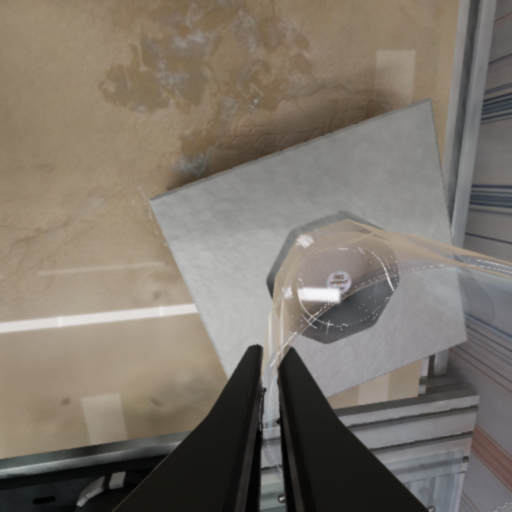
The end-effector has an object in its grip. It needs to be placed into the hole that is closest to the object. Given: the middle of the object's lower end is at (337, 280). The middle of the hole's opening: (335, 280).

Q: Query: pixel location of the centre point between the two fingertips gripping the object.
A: (270, 361)

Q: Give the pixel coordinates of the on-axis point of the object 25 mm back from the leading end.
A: (351, 301)

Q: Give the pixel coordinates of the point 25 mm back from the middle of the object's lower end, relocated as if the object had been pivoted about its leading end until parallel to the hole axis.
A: (360, 298)

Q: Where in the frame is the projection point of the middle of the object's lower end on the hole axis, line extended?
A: (341, 286)

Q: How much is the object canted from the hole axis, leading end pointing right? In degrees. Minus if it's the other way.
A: 9.2

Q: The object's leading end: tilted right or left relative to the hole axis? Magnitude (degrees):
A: 9.2° right

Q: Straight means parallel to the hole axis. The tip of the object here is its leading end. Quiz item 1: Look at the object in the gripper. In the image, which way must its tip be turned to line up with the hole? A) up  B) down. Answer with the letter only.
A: B

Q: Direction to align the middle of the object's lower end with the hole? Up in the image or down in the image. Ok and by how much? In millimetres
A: 3.4 mm down

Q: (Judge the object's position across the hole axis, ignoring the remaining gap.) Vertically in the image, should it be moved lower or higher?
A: Lower

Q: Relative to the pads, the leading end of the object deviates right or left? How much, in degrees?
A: 1.7° left

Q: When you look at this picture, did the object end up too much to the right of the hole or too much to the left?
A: left

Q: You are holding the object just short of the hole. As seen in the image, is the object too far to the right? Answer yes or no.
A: No
